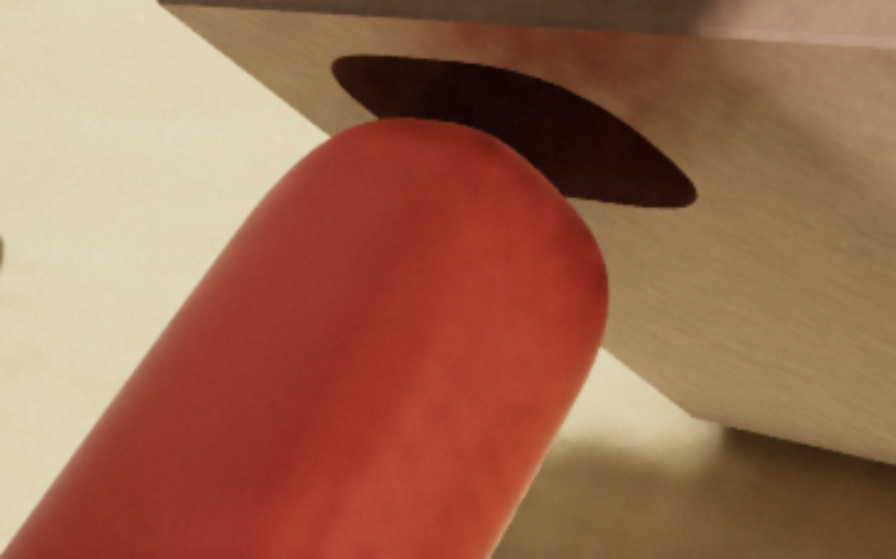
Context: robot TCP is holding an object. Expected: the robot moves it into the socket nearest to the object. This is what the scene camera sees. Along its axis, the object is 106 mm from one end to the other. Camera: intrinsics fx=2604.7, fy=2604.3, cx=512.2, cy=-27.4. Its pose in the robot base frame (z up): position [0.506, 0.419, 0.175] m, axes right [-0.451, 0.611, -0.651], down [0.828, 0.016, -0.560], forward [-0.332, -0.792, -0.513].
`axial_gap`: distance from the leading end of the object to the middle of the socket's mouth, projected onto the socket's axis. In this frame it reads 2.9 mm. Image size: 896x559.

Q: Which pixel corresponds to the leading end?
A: (499, 160)

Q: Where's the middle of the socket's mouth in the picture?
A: (506, 131)

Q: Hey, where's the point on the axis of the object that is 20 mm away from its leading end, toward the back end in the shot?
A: (363, 369)

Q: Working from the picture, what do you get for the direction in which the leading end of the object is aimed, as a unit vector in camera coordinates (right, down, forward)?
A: [0.52, -0.77, 0.36]

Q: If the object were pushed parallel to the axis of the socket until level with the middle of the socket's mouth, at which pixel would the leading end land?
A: (516, 128)

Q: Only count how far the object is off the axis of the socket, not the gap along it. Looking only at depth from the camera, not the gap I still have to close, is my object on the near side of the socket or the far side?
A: It's on the near side.

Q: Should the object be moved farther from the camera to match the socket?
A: Yes

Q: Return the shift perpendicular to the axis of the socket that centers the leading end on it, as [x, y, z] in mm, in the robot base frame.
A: [0.0, -1.9, -0.6]

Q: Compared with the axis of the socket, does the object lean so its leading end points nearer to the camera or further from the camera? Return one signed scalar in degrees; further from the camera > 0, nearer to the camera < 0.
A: +2.2

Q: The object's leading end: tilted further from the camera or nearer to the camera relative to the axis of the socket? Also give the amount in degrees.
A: 2.2 deg further

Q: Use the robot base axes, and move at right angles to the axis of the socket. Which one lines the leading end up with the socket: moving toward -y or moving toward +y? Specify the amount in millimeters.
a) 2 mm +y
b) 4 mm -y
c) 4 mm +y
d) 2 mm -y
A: d

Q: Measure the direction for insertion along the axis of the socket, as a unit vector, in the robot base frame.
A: [-1.00, 0.00, 0.00]

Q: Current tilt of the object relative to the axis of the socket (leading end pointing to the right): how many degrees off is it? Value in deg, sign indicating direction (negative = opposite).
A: +4.8

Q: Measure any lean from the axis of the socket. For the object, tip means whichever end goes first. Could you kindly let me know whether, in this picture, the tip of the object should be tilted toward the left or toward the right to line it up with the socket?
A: The tip should be tilted toward the left.

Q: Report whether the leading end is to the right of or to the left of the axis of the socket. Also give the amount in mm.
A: 1 mm right

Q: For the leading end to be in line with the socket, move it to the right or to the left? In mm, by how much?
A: 1 mm left

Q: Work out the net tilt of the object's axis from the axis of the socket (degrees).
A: 5.3
